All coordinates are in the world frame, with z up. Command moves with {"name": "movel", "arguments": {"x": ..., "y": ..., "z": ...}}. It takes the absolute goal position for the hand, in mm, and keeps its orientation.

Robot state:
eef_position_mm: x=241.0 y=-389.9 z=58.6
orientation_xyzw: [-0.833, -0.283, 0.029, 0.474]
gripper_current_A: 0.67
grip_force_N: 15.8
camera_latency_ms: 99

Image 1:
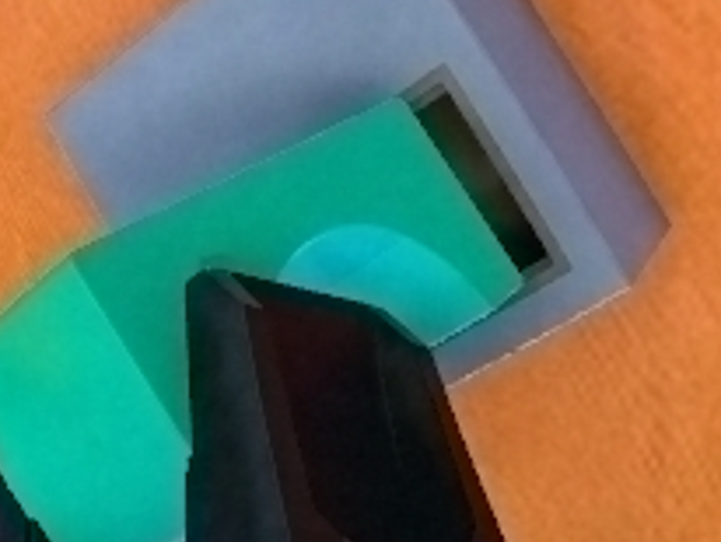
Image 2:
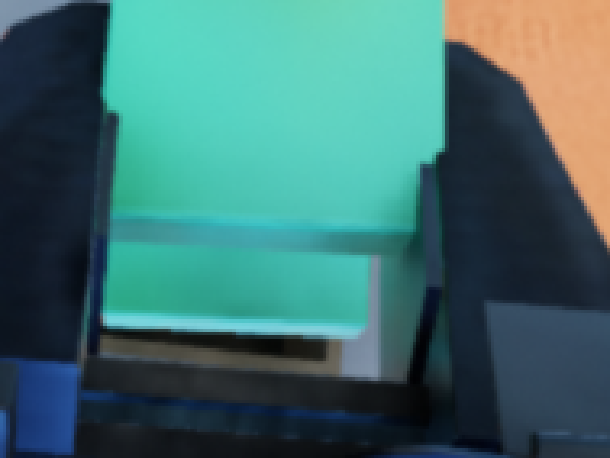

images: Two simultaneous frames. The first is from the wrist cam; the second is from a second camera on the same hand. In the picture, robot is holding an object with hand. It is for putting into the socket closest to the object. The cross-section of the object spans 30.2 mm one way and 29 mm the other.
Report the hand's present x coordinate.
241.0
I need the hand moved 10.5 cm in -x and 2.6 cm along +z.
{"name": "movel", "arguments": {"x": 136.0, "y": -389.9, "z": 84.6}}
